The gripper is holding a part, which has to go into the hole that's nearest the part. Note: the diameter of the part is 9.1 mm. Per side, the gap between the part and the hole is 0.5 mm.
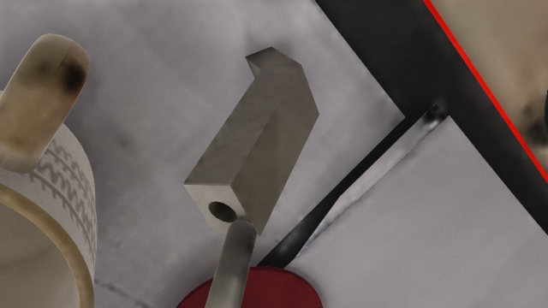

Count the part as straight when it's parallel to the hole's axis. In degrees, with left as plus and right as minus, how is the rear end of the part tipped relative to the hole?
-8.9°
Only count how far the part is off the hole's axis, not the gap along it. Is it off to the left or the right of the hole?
right
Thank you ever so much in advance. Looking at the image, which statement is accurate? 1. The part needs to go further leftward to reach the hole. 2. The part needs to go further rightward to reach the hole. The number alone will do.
1
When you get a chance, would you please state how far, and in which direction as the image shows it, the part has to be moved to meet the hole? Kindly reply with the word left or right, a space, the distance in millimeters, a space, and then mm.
left 8 mm
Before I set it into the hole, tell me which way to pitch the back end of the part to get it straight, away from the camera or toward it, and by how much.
Away from the camera by 14.9°
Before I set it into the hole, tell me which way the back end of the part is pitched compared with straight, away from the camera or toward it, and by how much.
Toward the camera by 14.9°
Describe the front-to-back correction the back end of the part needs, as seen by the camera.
Leaning away from the camera
